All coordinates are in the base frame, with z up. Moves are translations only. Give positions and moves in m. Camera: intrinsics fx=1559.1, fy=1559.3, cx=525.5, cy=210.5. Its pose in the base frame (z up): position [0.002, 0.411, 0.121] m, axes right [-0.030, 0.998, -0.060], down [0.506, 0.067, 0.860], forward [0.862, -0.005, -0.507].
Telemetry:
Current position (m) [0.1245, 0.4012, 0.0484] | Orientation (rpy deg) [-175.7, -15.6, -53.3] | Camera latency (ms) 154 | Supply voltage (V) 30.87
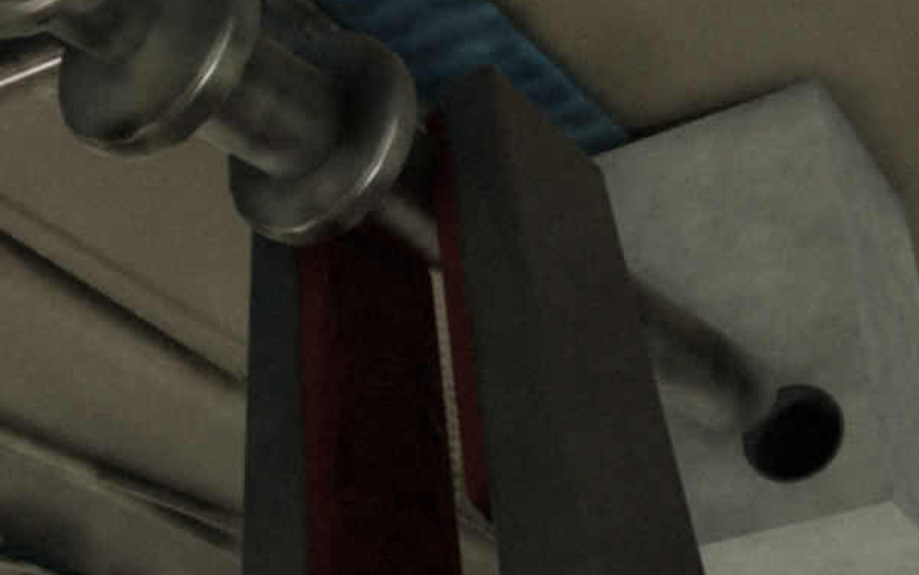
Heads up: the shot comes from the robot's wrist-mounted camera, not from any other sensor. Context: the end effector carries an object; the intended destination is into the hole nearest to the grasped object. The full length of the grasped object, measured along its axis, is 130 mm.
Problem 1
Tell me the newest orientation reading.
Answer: [-175.7, -15.6, -53.3]
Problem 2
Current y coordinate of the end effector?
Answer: 0.4012 m
